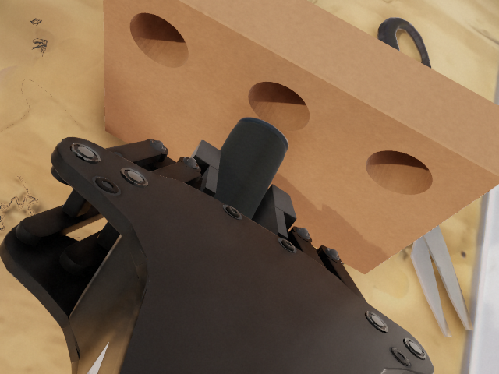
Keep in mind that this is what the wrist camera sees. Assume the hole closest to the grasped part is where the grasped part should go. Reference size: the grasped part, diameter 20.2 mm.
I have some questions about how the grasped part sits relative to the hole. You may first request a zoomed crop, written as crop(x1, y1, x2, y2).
crop(130, 30, 330, 230)
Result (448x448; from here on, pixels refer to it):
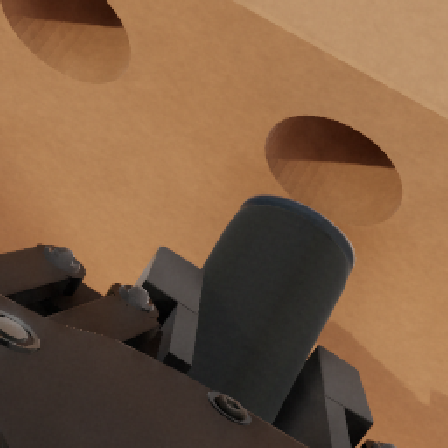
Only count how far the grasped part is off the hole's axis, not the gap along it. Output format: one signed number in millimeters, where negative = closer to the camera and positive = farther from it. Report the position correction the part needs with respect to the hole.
-2.3
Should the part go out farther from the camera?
No
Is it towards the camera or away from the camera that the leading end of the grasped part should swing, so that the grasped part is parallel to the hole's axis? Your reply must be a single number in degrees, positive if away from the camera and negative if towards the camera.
7.8
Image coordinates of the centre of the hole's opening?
(332, 172)
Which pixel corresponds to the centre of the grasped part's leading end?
(298, 235)
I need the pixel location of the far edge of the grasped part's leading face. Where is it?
(284, 258)
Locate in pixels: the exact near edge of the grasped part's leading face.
(313, 208)
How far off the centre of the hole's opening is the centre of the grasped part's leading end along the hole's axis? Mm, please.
11.7 mm
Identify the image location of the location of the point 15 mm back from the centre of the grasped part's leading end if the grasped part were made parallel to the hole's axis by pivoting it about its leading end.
(255, 308)
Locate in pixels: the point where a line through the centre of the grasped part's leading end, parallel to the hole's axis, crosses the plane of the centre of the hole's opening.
(329, 181)
